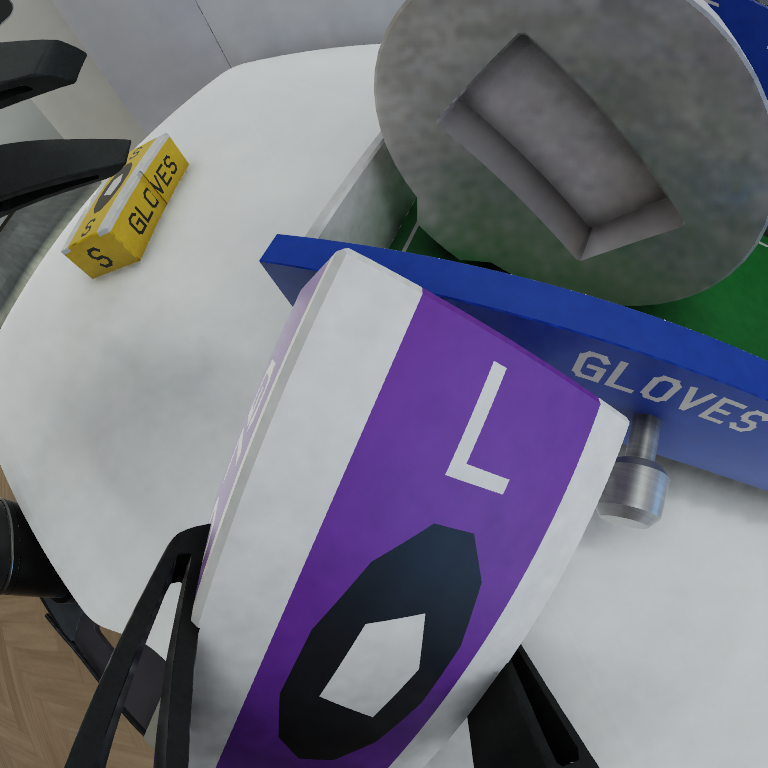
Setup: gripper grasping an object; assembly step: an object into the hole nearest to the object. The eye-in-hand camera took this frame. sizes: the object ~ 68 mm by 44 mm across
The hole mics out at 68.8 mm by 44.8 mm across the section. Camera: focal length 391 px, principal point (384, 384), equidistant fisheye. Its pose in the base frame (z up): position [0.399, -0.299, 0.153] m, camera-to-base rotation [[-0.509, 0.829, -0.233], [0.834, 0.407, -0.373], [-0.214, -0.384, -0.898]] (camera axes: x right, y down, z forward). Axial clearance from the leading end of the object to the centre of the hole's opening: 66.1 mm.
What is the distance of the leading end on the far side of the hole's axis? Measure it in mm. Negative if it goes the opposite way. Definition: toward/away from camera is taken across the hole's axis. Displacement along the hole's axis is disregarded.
4
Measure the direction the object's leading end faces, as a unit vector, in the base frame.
[-0.97, -0.05, 0.24]
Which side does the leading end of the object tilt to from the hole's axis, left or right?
Left
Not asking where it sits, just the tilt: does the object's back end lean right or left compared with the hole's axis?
Right
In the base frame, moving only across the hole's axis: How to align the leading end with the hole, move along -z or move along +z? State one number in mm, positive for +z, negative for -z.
4
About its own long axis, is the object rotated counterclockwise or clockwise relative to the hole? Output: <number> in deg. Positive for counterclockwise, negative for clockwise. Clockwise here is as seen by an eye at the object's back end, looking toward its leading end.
-1
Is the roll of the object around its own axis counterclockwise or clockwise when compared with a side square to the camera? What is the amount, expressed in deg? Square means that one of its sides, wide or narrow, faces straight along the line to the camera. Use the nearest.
Clockwise, 28°
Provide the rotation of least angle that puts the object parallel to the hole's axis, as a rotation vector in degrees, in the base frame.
[0, -14, -3]
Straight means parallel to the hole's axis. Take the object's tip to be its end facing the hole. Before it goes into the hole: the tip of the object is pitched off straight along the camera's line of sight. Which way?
Toward the lens
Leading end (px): (464, 346)
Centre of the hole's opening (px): (560, 163)
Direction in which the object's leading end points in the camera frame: [0.40, -0.92, 0.03]
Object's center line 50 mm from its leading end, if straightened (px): (338, 560)
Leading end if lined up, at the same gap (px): (469, 340)
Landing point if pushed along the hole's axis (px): (555, 171)
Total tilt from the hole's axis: 14°
